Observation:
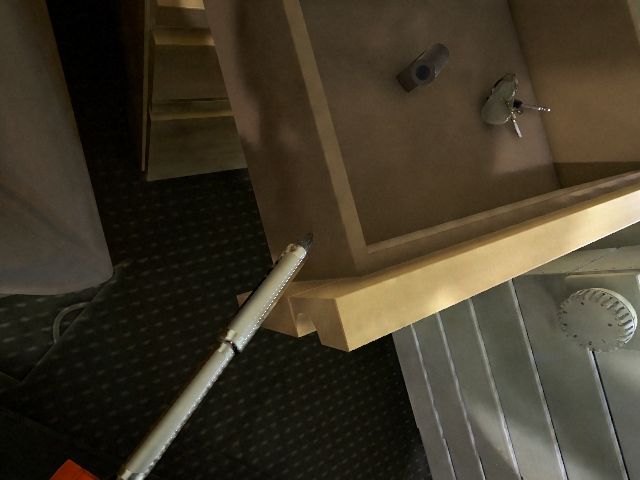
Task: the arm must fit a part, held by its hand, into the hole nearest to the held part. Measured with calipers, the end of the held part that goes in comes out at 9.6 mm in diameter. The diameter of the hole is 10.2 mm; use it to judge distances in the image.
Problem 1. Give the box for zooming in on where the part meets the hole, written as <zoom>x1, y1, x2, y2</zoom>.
<zoom>200, 0, 490, 290</zoom>
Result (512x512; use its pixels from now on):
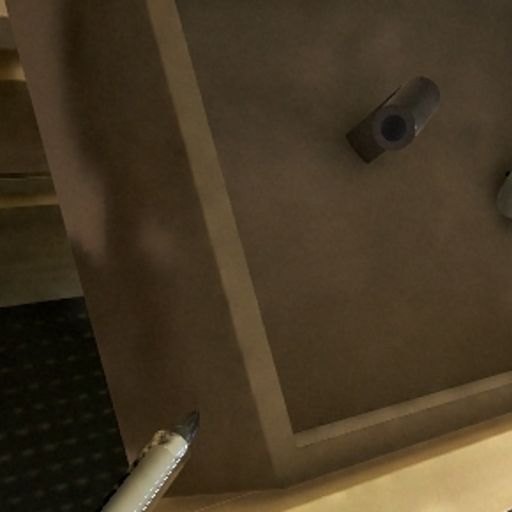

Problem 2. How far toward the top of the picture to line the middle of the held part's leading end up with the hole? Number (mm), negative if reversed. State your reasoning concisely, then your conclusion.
Leading end at [197, 412], hole at [393, 128]
Gap along the axis ≈ 160.5 mm
Pushed straight in, it lands at [400, 154]
Its miss has a component of 24.2 px toward the bottom of the picture
Scale that way ≈ 2.63 px/mm
Offset = 24.2 / 2.63 = 9.2 mm
Answer: 9.2

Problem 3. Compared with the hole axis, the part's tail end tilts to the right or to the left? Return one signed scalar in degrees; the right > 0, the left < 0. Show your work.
Leading end at [197, 412]
30 mm back along its center line: [134, 497]
If it were straight, that would be at [128, 499]
The difference has a component of 6.6 px to the right
At about 4.28 px/mm, that's 6.6 / 4.28 = 1.5 mm
Its tail end leans asin(1.5 / 30) = 3° that way, so its leading end points to the left
Answer: 3

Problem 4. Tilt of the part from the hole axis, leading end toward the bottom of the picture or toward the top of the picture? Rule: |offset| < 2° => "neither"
down

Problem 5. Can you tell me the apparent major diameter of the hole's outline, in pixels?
27

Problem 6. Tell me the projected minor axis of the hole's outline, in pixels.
26

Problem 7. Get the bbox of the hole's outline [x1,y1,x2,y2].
[380, 114, 406, 141]

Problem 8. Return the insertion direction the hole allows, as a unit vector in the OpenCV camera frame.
[0.49, -0.64, 0.59]

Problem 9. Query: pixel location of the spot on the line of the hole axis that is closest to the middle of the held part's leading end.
[179, 377]

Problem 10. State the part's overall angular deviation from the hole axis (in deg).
5
